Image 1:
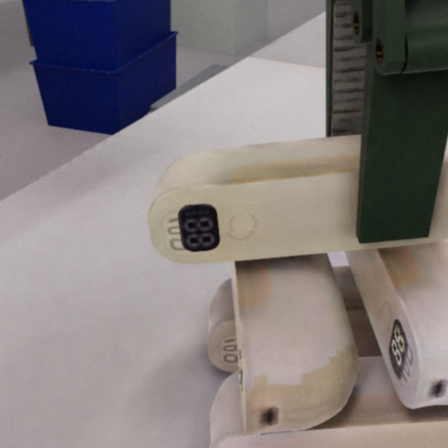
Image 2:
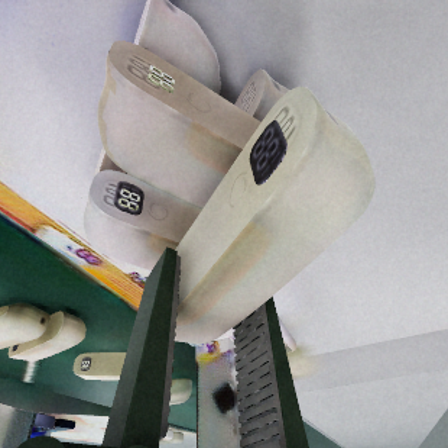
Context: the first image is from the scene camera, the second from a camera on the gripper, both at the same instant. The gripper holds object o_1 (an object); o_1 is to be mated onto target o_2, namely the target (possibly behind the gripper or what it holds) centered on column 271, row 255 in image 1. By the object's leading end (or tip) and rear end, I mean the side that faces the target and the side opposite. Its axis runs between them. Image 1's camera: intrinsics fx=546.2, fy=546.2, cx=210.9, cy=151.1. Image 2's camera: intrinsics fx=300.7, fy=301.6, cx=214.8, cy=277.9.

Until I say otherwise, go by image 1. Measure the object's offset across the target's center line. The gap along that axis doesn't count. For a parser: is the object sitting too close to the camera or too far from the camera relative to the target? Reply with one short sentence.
It is too far from the camera.
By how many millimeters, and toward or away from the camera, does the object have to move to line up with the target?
6.0 mm toward the camera.
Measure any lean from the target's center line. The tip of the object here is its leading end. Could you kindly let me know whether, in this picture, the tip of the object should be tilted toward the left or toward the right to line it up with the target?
The tip should be tilted toward the left.
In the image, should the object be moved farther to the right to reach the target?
No
